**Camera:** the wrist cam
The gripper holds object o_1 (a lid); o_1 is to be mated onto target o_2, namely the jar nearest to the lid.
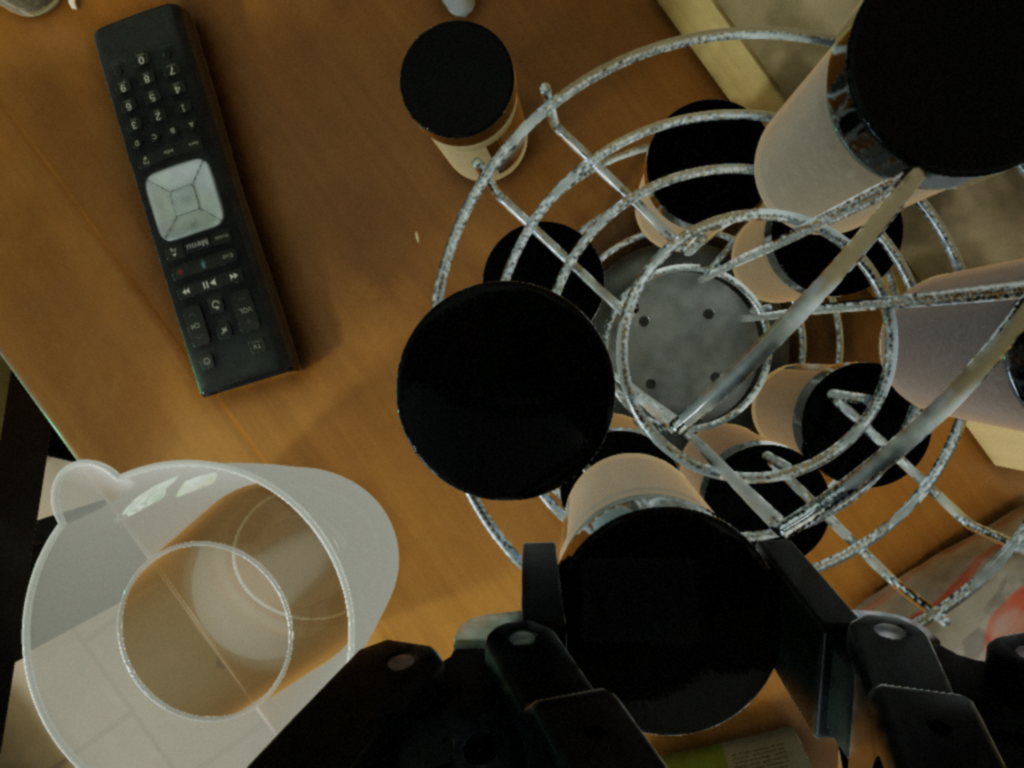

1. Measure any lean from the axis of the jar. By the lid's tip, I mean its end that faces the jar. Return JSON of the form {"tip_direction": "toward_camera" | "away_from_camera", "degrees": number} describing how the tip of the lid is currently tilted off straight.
{"tip_direction": "away_from_camera", "degrees": 1.6}
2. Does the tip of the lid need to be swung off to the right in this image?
Yes.
